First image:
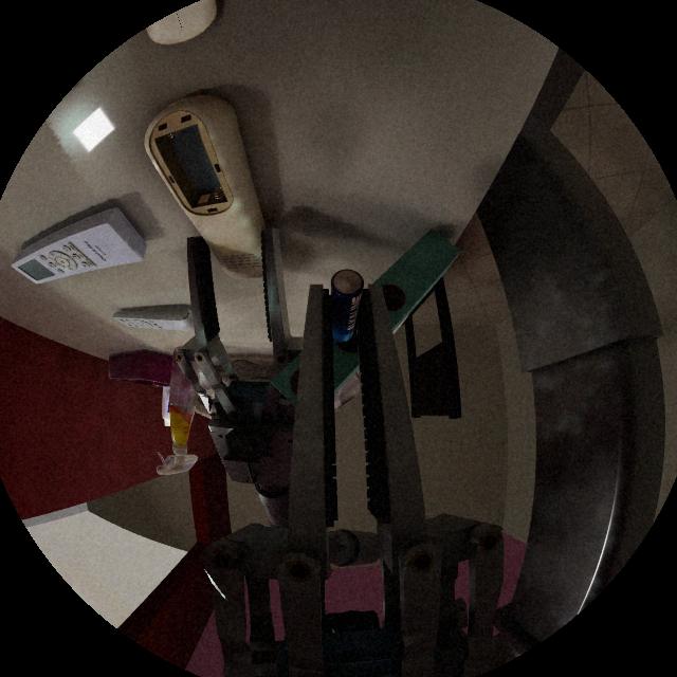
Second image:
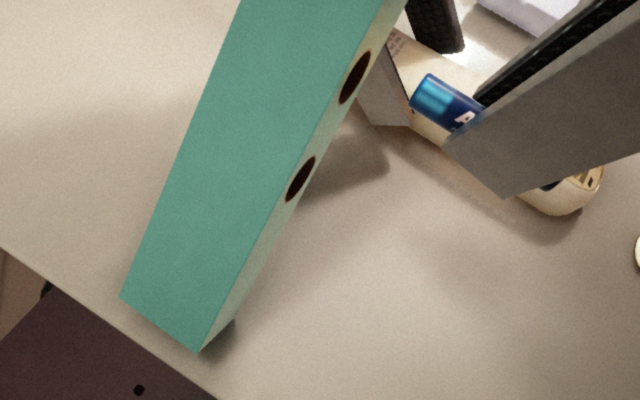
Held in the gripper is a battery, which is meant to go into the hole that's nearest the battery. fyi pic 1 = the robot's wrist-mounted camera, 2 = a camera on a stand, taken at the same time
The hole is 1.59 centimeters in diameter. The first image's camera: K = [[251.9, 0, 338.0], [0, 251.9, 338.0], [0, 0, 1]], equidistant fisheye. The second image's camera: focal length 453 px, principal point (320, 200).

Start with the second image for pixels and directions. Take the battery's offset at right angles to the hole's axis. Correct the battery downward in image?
Yes
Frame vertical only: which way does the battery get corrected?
Toward the bottom
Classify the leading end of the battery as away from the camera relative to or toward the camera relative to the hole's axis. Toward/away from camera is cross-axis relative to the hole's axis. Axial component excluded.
away
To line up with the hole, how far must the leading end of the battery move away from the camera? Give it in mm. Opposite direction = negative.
-2.4
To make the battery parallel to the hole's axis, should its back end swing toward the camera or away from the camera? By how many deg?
2.1° toward
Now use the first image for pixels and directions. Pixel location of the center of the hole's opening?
(351, 337)
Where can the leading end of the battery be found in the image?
(342, 331)
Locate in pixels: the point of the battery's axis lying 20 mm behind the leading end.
(344, 313)
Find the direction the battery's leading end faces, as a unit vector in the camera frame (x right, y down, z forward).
[-0.03, 0.33, 0.94]
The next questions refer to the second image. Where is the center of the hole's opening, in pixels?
(354, 78)
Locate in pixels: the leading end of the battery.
(416, 88)
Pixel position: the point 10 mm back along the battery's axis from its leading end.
(448, 108)
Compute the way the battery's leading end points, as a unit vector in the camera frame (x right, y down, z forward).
[-0.83, -0.55, 0.10]
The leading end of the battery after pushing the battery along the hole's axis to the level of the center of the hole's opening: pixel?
(367, 59)
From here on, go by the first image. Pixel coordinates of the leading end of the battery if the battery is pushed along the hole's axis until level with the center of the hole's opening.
(340, 341)
